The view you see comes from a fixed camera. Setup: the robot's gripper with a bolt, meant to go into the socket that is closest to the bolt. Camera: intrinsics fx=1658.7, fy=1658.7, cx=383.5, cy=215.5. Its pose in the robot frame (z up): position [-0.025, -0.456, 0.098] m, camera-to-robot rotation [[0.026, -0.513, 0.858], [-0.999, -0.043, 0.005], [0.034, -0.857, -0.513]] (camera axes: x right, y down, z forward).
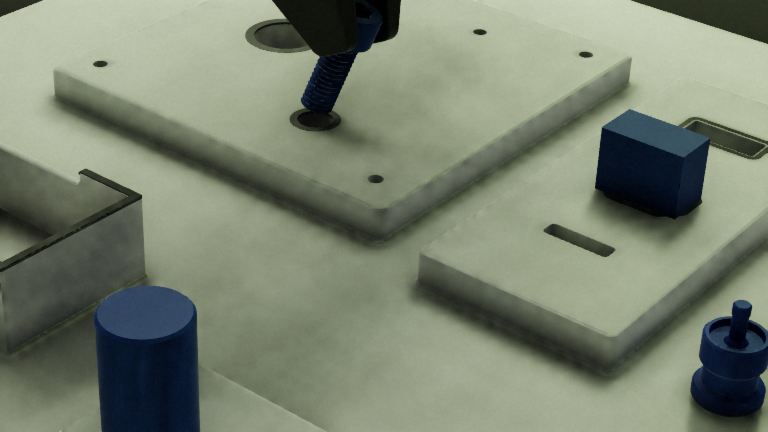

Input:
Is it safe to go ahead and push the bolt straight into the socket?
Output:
No. Tilt the bolt's back end 19.7 degrees left and 5.1 degrees away from the camera, pivoting on its leading end. Move the bolt 0.6 mm toward the camera. Then guide it straight in.

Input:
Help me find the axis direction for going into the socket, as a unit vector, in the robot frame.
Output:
[0.00, 0.00, -1.00]

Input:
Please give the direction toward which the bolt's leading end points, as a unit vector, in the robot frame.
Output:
[0.07, 0.34, -0.94]
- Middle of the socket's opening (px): (315, 119)
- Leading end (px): (316, 105)
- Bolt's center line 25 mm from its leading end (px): (353, 21)
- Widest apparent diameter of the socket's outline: 36 px
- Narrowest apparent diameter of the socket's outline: 17 px
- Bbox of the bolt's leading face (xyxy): [300, 95, 331, 115]
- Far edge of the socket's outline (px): (315, 110)
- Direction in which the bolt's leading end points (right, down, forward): [-0.37, 0.76, 0.54]
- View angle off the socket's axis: 62.4 degrees
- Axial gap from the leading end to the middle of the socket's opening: 3.5 mm
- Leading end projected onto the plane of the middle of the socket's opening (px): (315, 118)
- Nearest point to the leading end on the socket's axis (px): (315, 106)
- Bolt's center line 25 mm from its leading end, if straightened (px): (317, 11)
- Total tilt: 20.4 degrees
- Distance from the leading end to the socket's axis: 0.6 mm
